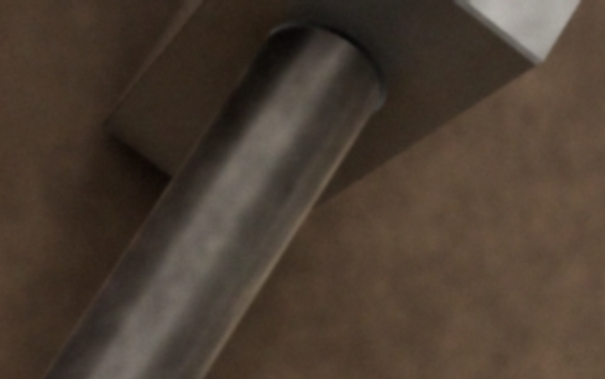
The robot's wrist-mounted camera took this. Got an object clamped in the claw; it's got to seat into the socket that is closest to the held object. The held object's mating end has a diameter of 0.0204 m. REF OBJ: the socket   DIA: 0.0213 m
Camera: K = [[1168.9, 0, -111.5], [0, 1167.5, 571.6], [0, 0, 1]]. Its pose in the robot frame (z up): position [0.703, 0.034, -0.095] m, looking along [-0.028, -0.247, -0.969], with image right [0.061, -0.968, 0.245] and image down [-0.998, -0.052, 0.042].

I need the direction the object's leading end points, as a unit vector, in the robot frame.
[0.86, -0.52, -0.02]
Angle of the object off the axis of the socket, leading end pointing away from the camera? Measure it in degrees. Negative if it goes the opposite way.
1.3
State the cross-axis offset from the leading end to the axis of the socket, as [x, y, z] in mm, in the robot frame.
[-0.7, -1.2, -3.4]
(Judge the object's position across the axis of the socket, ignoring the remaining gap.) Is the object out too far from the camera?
No
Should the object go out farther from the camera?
Yes
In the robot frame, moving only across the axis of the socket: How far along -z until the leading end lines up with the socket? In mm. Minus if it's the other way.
3.4
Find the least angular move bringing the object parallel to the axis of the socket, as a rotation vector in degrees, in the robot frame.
[-1, -1, 1]
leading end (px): (319, 74)
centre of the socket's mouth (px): (322, 72)
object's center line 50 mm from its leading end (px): (152, 331)
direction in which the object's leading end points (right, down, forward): [0.55, -0.83, 0.12]
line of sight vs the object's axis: 53.9°
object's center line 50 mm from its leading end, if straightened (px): (153, 334)
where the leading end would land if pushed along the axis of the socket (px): (329, 58)
